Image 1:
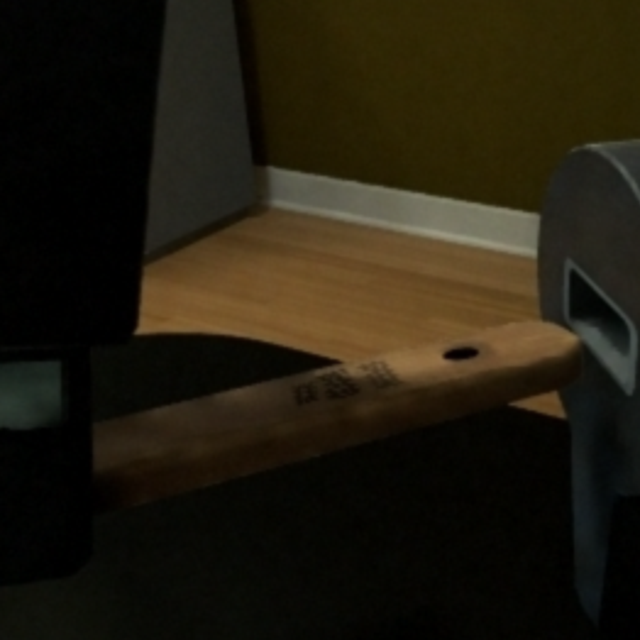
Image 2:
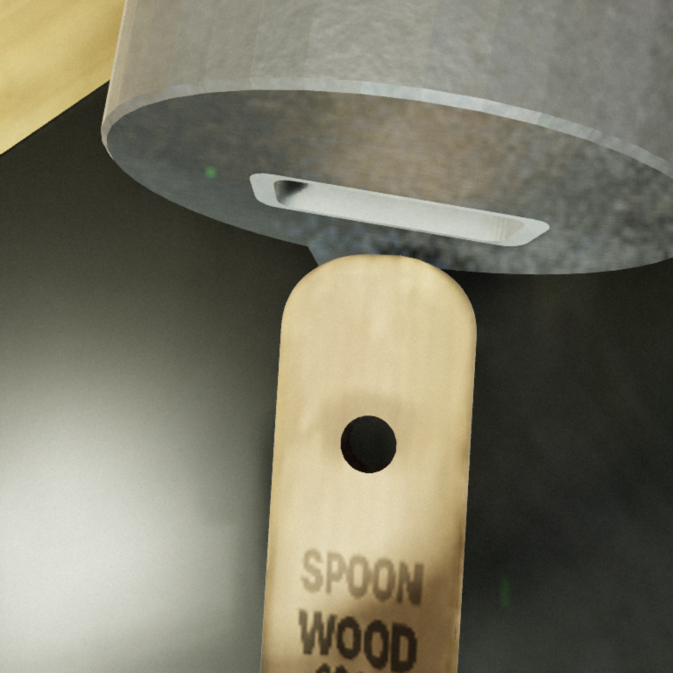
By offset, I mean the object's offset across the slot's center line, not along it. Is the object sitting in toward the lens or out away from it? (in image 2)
out

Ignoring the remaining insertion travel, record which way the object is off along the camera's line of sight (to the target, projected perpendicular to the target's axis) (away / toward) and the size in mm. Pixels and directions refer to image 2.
Away, 4 mm

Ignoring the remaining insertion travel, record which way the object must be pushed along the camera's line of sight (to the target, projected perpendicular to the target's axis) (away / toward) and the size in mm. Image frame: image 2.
Toward, 4 mm

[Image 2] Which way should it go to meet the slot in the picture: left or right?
Right

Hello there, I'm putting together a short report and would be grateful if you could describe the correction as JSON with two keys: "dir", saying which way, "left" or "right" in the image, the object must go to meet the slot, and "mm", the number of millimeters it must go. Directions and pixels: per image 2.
{"dir": "right", "mm": 1}

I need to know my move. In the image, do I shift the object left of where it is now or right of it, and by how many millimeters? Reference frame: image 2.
Right of it, 1 mm

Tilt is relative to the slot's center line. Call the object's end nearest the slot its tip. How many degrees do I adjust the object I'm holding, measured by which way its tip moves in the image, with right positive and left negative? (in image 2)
6°

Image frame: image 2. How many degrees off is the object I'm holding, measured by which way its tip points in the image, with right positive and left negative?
-6°

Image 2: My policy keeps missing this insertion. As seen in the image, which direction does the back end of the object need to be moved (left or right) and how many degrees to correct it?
Left, 6 degrees
